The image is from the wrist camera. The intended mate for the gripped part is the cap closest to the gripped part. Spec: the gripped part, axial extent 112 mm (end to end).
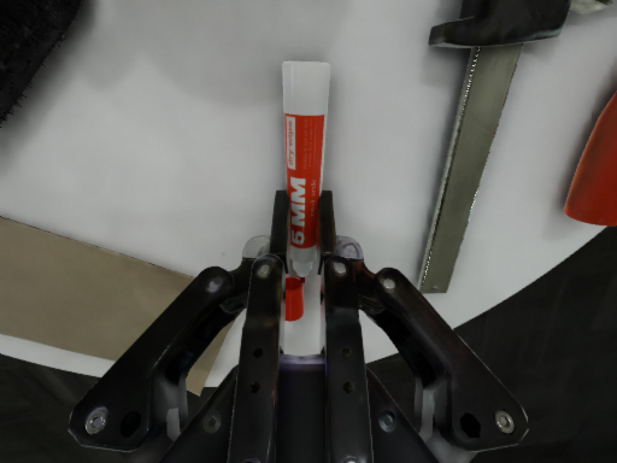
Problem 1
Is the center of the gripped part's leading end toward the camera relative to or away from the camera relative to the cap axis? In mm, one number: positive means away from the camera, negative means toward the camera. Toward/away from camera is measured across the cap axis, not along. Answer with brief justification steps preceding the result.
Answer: Leading end at [302, 281], cap at [291, 283]
Gap along the axis ≈ 3.5 mm
Pushed straight in, it lands at [302, 285]
Its miss has a component of 1.7 px toward the camera
Scale that way ≈ 1.04 px/mm
Offset = 1.7 / 1.04 = 1.6 mm
Final answer: -1.6
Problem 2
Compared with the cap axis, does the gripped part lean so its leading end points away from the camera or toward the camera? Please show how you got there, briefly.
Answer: Leading end at [302, 281]
50 mm back along its center line: [303, 209]
If it were straight, that would be at [305, 205]
The difference has a component of 3.4 px toward the camera
At about 0.72 px/mm, that's 3.4 / 0.72 = 4.7 mm
Its tail end leans asin(4.7 / 50) = 5° that way, so its leading end points away from the camera
Final answer: Away
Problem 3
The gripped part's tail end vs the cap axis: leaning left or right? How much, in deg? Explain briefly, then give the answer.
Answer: Leading end at [302, 281]
50 mm back along its center line: [303, 209]
If it were straight, that would be at [305, 205]
The difference has a component of 1.7 px left
At about 1.93 px/mm, that's 1.7 / 1.93 = 0.9 mm
Its tail end leans asin(0.9 / 50) = 1° that way, so its leading end points right
Final answer: 1° left
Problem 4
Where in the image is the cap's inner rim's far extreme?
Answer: [291, 277]
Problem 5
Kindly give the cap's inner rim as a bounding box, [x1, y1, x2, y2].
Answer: [281, 277, 300, 290]
